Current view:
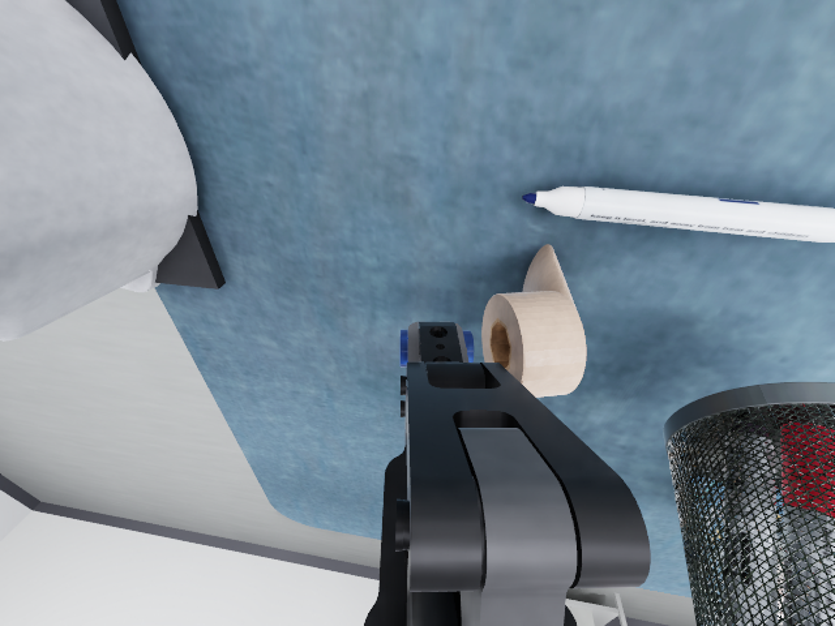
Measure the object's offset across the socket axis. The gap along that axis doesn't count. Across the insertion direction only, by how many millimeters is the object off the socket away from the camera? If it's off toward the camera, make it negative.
+3.8 mm

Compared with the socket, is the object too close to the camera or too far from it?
Too far

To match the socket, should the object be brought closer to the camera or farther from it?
Closer

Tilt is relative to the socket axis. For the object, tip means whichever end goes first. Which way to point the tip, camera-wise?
Away from the camera.

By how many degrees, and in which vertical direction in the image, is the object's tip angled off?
4° down
